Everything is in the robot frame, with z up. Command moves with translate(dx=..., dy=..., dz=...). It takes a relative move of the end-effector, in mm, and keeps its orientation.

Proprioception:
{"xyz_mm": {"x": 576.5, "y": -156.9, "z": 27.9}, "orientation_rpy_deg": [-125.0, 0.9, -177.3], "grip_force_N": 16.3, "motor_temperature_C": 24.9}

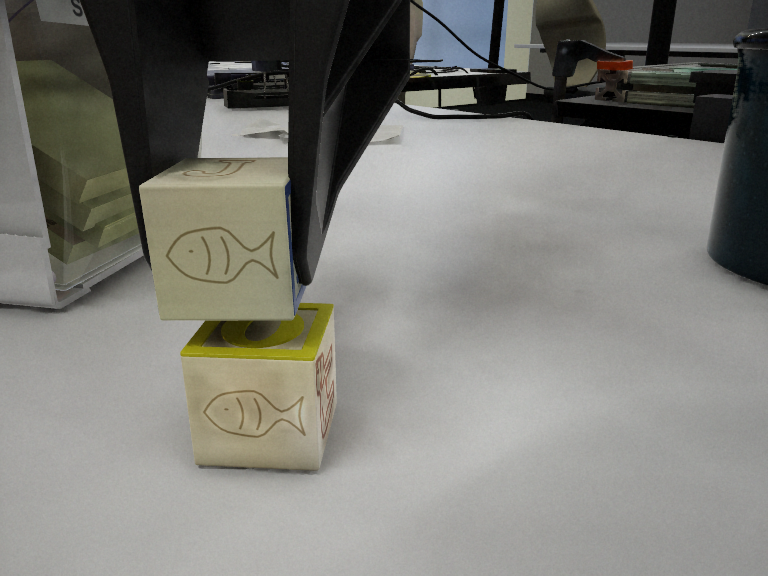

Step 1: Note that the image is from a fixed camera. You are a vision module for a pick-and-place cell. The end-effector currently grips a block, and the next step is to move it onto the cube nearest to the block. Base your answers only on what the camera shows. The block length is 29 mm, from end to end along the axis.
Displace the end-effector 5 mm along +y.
translate(dx=0.0, dy=5.0, dz=0.0)

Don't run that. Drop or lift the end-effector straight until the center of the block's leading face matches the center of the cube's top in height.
translate(dx=0.0, dy=0.0, dz=-6.9)
